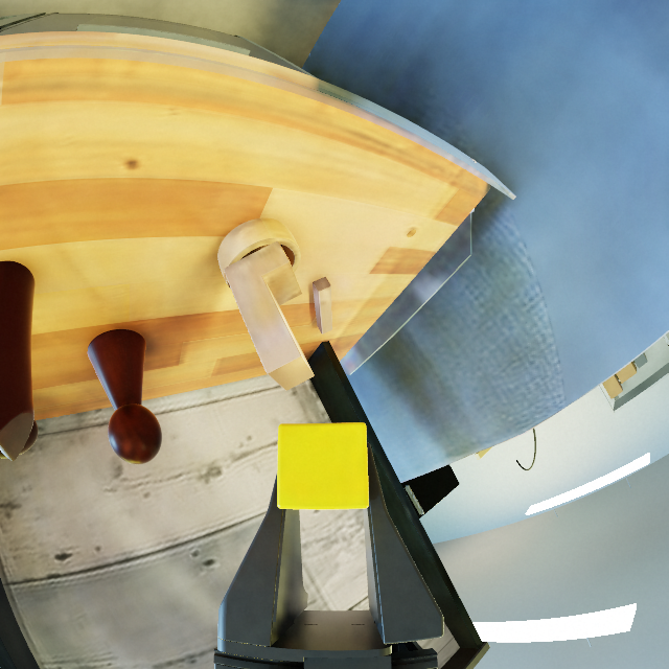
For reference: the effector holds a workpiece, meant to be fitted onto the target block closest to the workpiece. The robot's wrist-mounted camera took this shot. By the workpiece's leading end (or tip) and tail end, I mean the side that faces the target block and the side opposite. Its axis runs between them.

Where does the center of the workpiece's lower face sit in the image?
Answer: [327, 435]
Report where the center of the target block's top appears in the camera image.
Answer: [293, 375]
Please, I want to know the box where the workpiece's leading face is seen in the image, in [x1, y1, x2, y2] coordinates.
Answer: [277, 421, 366, 444]
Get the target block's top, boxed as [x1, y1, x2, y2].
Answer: [266, 355, 316, 391]
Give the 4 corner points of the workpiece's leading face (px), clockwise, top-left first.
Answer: [277, 422], [366, 421], [360, 442], [302, 444]
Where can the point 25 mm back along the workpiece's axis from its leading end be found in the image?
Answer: [328, 495]
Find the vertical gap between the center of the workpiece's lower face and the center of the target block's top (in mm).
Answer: 28.4 mm
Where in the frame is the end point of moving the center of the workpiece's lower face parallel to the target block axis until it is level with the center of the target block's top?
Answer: [297, 377]
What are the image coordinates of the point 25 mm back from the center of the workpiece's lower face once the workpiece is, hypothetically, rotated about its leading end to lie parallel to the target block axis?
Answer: [355, 489]
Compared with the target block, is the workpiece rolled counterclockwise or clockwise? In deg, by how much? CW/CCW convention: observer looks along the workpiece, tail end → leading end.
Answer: clockwise, 5°
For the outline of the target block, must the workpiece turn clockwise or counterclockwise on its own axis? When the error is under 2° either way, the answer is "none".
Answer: counterclockwise
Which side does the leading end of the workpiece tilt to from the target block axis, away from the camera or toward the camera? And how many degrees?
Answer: away, 1°
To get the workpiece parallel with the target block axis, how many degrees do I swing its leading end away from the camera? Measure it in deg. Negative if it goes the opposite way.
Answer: -1
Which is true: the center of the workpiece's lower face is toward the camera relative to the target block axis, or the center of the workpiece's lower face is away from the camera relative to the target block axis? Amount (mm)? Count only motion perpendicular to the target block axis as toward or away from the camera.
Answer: away, 4.4 mm
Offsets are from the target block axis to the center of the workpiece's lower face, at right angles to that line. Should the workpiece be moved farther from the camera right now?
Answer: No
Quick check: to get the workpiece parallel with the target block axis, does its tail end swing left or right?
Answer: right
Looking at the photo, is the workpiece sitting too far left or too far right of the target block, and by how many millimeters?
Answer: Too far right, 1.2 mm
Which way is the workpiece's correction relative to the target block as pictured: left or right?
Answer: Left
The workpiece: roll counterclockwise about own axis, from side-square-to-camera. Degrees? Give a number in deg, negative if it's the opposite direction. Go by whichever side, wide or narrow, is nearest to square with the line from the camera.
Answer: 4
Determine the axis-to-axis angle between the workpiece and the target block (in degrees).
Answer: 26°
